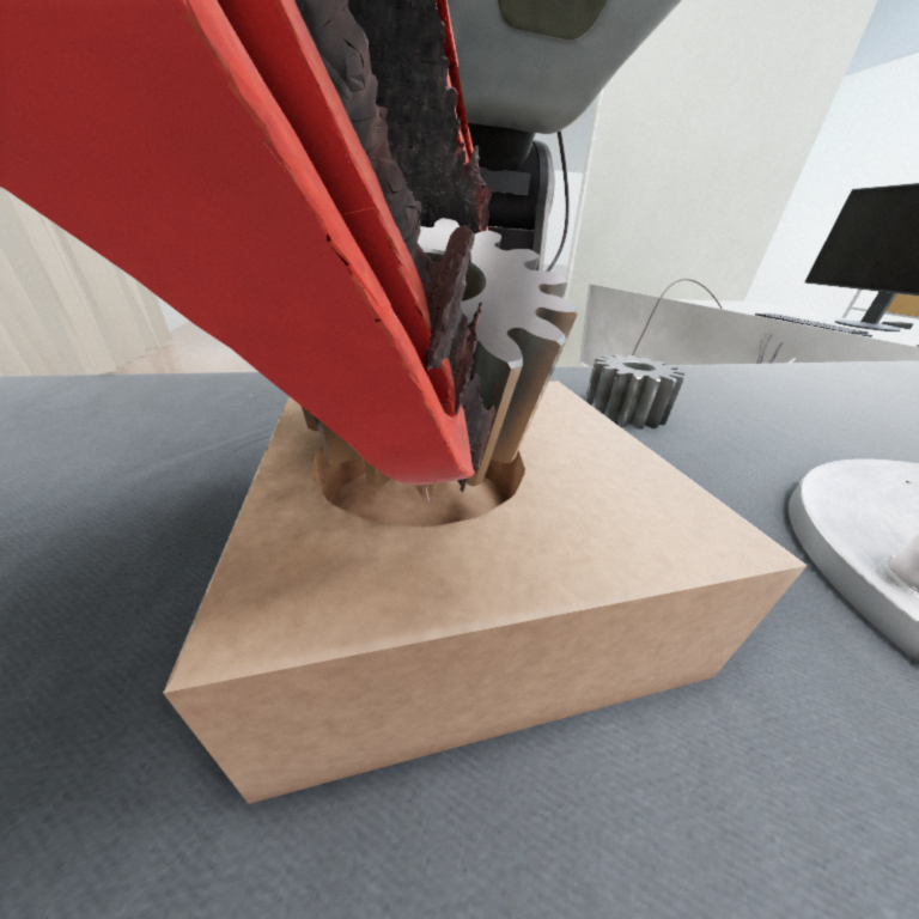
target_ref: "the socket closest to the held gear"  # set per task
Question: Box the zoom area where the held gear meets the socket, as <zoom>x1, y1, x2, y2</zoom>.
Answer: <zoom>210, 240, 600, 630</zoom>
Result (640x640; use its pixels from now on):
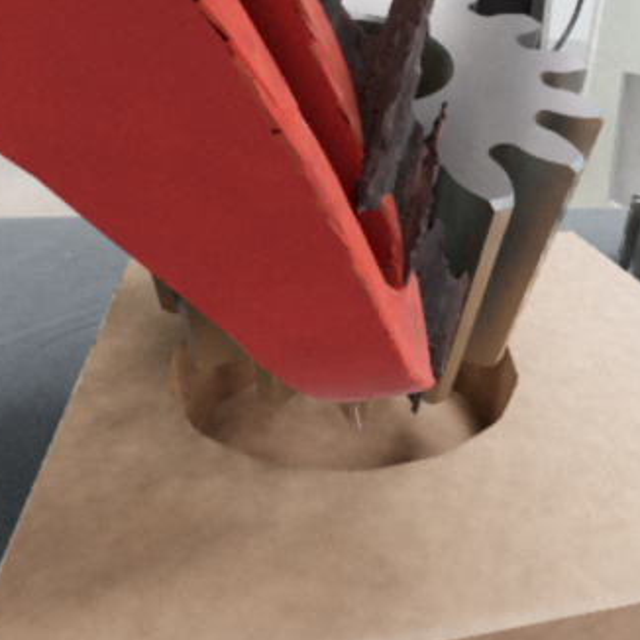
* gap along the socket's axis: 12 mm

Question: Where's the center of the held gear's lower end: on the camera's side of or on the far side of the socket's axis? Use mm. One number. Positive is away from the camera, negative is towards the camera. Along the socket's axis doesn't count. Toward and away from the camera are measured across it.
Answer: 0
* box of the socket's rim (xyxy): [168, 284, 516, 470]
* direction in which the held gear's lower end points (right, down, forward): [-0.14, 0.60, 0.79]
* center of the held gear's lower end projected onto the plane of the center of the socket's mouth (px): [348, 355]
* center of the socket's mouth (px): [348, 354]
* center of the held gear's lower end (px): [348, 268]

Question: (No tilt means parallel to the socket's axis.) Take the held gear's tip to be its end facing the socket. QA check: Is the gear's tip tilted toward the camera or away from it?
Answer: The tip is tilted 21° away from the camera.
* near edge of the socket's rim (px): [348, 471]
